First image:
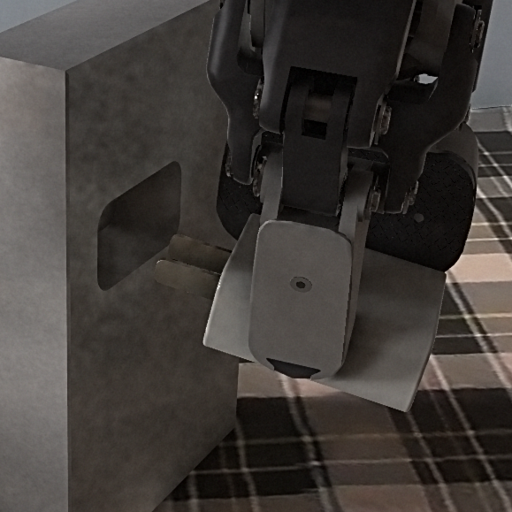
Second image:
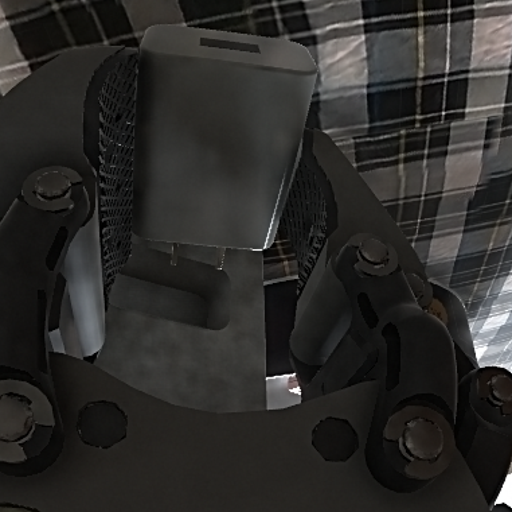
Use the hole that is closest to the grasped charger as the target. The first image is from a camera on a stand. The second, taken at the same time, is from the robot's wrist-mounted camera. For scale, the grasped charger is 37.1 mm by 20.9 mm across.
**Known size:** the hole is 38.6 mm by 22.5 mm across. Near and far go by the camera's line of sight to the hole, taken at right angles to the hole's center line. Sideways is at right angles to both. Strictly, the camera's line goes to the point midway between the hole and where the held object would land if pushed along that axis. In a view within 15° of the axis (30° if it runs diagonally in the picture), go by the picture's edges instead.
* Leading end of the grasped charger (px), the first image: x=162, y=256
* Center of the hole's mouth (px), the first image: x=140, y=224
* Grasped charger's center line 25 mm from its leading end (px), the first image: x=264, y=288
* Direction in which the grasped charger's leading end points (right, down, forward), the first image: [-0.94, -0.30, 0.17]
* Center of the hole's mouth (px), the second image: x=169, y=285
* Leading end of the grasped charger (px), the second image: x=196, y=262
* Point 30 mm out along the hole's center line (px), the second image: x=208, y=227
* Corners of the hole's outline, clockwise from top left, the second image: x=111, y=236, x=231, y=269, x=229, y=333, x=98, y=302
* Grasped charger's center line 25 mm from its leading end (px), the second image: x=206, y=192
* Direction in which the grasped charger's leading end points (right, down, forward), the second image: [-0.13, 0.84, 0.52]
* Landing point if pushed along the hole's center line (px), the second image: x=185, y=277
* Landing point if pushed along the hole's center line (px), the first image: x=130, y=246
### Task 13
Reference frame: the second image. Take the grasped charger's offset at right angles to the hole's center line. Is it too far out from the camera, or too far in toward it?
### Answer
Too far out from the camera, 5.6 mm.
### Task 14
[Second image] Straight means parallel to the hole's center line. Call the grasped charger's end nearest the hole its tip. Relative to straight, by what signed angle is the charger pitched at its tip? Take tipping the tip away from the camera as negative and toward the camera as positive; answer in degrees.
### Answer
+4°
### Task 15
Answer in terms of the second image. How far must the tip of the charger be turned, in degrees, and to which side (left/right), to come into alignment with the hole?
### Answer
18 degrees, left
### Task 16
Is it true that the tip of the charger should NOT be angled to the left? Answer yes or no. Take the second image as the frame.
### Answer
no
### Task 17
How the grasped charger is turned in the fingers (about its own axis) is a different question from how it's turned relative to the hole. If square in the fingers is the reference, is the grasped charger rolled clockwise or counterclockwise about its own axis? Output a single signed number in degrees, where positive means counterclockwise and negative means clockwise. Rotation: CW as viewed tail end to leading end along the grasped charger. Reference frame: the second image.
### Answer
1
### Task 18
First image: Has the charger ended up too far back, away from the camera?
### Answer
No
